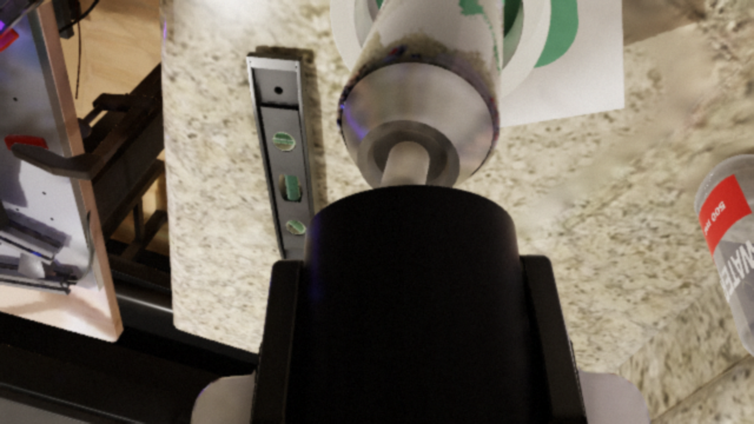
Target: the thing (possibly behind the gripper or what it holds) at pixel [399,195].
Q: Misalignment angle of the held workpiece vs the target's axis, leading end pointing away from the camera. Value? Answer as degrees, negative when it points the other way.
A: -16
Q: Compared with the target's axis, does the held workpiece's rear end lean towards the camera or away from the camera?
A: Away
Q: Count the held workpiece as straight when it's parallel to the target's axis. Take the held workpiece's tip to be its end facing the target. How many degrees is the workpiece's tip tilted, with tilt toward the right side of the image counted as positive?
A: -13°
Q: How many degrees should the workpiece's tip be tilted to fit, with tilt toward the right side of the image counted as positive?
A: 13°
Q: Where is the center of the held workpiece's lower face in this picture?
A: (409, 240)
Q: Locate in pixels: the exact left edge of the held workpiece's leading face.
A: (305, 237)
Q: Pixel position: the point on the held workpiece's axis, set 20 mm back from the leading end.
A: (412, 317)
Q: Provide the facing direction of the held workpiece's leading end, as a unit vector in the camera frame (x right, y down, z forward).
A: [0.00, -0.86, 0.50]
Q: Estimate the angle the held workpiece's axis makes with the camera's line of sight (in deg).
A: 63
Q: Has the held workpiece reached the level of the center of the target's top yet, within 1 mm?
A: No
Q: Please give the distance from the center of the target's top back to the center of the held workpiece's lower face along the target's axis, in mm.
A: 16
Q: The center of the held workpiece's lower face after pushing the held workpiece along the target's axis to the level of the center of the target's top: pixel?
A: (417, 198)
